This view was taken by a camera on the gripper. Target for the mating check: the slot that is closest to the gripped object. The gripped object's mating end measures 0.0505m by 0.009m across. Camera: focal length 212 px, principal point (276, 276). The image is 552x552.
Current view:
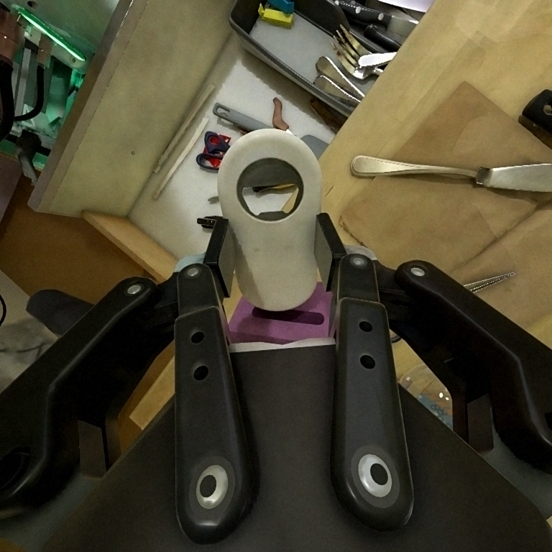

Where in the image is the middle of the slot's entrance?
(286, 315)
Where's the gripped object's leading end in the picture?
(279, 309)
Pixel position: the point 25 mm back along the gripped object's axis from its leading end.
(277, 281)
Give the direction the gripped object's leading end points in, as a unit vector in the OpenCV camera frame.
[0.07, 0.80, 0.59]
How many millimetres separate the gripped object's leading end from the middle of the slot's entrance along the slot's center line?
6.7 mm
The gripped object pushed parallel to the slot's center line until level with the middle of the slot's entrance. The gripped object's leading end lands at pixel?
(280, 315)
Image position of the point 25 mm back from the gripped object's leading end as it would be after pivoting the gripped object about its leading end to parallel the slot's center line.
(276, 281)
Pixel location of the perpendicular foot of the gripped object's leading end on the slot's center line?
(286, 308)
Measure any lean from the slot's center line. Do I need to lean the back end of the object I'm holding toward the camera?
Yes.
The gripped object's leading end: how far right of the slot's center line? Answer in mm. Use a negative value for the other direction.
-5.0
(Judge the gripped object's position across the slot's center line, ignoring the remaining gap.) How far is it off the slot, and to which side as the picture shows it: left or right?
5.0 mm to the left
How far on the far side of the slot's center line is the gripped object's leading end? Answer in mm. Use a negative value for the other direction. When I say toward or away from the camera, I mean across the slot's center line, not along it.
0.2
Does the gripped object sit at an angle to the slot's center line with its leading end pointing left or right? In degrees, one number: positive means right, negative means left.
-1
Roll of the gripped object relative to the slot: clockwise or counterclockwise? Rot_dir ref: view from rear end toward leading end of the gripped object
Counterclockwise
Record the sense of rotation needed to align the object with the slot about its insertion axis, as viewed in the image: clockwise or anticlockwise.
clockwise
